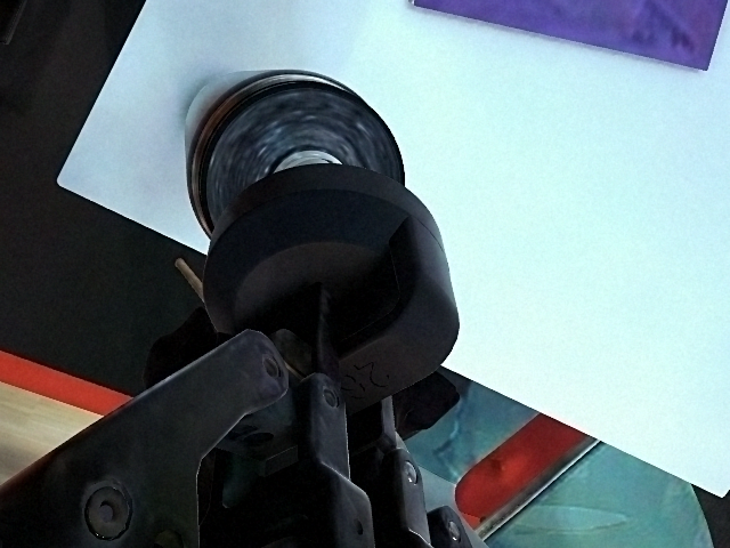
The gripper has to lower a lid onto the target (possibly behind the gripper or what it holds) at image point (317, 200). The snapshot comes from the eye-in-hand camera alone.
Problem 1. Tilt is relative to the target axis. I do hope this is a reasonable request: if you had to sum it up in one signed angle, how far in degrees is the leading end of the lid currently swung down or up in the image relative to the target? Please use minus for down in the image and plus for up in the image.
+20°
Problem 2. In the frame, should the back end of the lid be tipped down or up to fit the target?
up
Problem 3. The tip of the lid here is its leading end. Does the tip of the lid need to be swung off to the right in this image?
No.
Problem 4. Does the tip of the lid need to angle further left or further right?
Further left
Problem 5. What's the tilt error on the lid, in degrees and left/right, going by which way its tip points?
12° right
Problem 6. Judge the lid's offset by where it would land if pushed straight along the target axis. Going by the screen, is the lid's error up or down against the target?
The error is down on the screen.
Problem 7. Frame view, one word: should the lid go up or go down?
up
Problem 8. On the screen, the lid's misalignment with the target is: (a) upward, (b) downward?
(b) downward
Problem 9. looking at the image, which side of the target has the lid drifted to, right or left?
left
